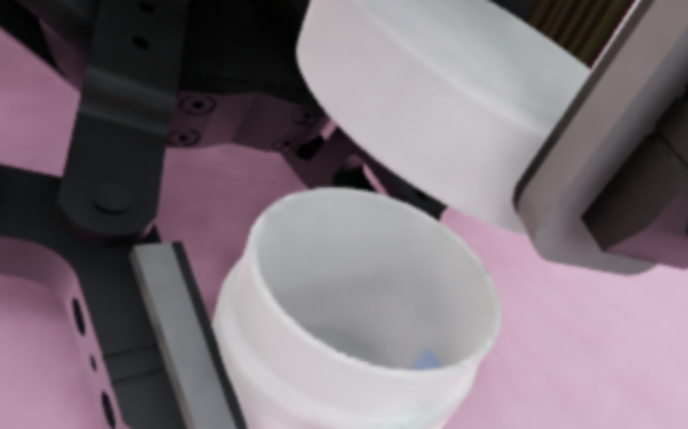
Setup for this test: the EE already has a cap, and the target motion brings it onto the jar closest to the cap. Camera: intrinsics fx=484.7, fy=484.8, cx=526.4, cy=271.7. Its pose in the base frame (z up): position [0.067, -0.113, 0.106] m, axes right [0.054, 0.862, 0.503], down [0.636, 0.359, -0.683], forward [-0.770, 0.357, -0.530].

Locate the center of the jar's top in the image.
[391, 268]
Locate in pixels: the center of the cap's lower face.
[479, 129]
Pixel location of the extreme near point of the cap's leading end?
[441, 207]
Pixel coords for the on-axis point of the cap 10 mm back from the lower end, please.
[509, 72]
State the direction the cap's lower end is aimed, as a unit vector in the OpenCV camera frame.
[-0.51, 0.69, 0.52]
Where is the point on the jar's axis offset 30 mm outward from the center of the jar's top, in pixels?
[463, 130]
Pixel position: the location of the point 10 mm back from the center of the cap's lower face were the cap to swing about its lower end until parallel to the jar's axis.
[509, 72]
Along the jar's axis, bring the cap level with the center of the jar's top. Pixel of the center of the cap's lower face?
[409, 258]
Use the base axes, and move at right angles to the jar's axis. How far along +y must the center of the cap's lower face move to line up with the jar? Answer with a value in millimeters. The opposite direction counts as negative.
-2.8
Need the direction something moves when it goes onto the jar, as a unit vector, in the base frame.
[0.00, 0.00, -1.00]
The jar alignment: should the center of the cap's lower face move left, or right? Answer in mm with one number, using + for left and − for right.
2.0
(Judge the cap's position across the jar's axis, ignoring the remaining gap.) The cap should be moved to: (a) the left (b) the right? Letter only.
a
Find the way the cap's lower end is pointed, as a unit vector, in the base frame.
[0.01, -0.01, -1.00]
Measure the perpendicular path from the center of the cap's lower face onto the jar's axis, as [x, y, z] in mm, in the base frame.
[4.6, -2.8, 0.0]
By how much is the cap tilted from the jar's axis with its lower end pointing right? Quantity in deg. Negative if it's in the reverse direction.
0
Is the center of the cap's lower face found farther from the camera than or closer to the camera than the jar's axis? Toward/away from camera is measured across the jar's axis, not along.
Farther
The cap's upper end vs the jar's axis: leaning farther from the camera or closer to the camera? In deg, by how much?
1 degree farther
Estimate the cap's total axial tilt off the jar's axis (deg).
1
